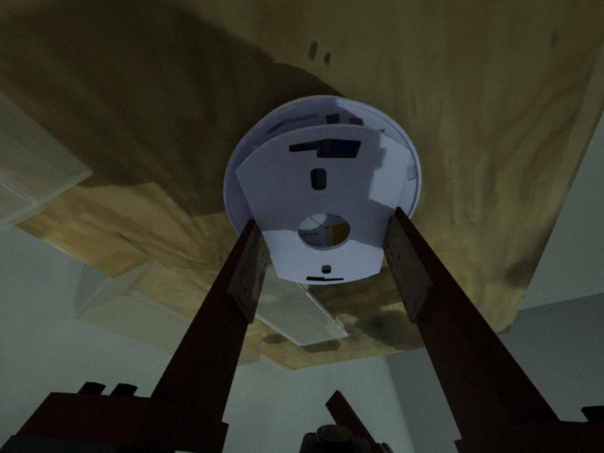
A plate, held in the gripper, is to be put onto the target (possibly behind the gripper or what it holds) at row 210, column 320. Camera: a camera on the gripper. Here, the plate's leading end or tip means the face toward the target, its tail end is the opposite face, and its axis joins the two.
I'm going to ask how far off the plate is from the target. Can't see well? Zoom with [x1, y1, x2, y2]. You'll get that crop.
[110, 20, 460, 370]
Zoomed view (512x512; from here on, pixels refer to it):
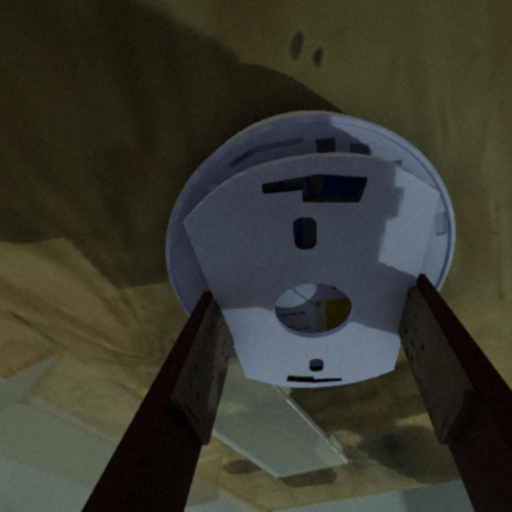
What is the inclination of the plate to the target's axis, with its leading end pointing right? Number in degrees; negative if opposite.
4
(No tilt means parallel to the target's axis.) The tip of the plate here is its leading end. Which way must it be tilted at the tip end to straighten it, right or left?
left
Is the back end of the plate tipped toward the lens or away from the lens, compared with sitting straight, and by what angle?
Away from the lens, 5°
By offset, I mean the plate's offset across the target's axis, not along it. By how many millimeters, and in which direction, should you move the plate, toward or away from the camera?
4 mm toward the camera
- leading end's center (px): [311, 309]
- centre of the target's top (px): [307, 278]
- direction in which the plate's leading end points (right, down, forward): [0.05, -0.70, 0.71]
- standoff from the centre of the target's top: 12 mm
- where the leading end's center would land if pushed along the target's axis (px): [308, 287]
